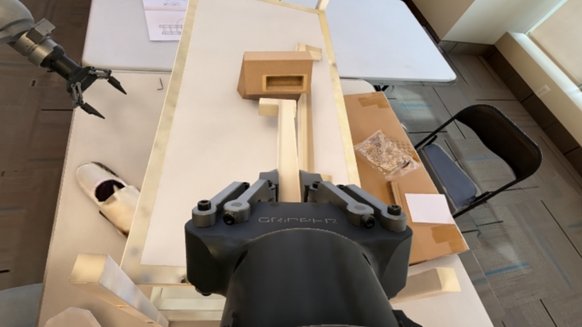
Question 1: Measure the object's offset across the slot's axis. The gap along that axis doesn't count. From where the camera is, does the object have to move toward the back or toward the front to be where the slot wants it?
front
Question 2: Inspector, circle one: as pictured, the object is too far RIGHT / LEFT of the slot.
Left
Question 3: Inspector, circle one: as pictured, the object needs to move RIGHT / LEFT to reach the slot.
Right
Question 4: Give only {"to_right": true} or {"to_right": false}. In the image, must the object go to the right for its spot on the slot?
{"to_right": true}
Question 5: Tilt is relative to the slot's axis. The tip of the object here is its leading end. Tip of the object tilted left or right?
Right
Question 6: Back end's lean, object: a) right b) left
b
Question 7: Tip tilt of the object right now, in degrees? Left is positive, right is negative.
-4°
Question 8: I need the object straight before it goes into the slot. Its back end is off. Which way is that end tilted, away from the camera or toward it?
Toward the camera.
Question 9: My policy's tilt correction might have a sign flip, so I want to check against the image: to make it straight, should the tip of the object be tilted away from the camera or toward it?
The tip should be tilted toward the camera.
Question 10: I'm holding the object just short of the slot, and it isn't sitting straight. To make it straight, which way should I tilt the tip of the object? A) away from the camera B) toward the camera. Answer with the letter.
B
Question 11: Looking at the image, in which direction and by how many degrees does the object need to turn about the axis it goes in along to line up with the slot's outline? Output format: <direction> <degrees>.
counterclockwise 3
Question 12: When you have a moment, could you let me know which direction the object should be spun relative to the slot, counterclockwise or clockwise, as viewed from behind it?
Counterclockwise
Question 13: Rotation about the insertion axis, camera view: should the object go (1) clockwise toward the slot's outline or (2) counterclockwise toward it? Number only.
2
